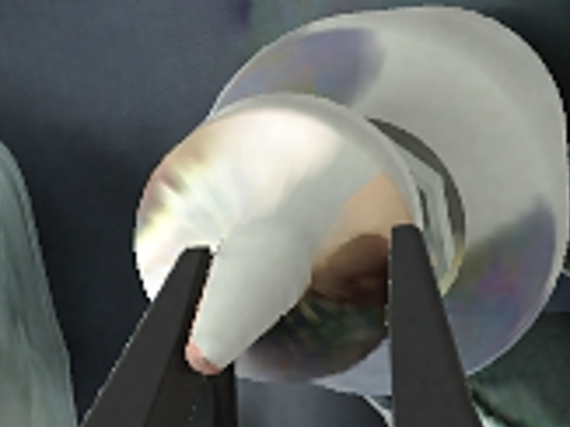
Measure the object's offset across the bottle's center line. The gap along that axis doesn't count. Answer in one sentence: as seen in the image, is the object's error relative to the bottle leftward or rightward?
Its error is leftward.
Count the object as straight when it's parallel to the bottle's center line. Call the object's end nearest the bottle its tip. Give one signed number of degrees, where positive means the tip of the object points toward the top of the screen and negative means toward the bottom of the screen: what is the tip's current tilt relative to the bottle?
9
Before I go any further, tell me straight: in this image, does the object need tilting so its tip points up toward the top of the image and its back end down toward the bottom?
No
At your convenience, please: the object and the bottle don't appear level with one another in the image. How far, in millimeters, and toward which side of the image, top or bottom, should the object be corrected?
Toward the bottom, 5 mm
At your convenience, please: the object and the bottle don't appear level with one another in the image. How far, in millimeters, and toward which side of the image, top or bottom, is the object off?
Toward the top, 5 mm
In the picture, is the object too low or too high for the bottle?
It's too high in the picture.
